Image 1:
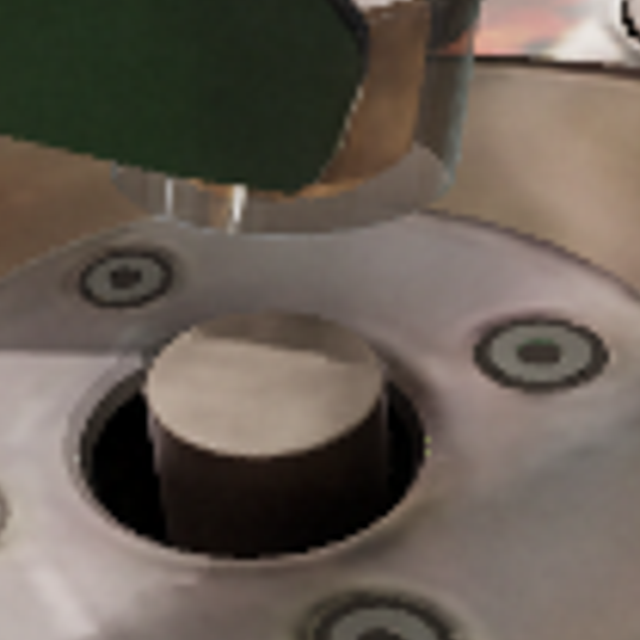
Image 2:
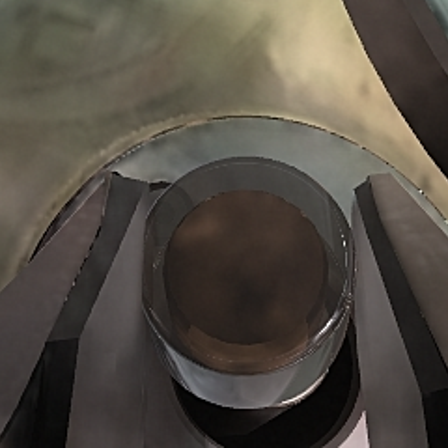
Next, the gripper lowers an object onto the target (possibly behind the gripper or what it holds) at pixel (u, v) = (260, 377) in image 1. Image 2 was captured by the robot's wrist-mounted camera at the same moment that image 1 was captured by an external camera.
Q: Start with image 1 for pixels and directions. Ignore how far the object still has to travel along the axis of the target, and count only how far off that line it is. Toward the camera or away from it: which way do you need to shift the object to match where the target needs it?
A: Toward
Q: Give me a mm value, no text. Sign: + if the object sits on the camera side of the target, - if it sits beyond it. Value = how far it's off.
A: -6.4
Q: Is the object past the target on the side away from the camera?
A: Yes
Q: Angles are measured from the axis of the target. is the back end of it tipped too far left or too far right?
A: right
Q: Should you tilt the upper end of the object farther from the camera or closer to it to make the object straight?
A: closer
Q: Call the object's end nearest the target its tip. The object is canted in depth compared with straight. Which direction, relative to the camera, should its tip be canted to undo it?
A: Away from the camera
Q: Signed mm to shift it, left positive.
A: 2.6 mm
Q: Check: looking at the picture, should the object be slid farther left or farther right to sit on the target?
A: Farther left
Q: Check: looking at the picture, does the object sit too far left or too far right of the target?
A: Too far right
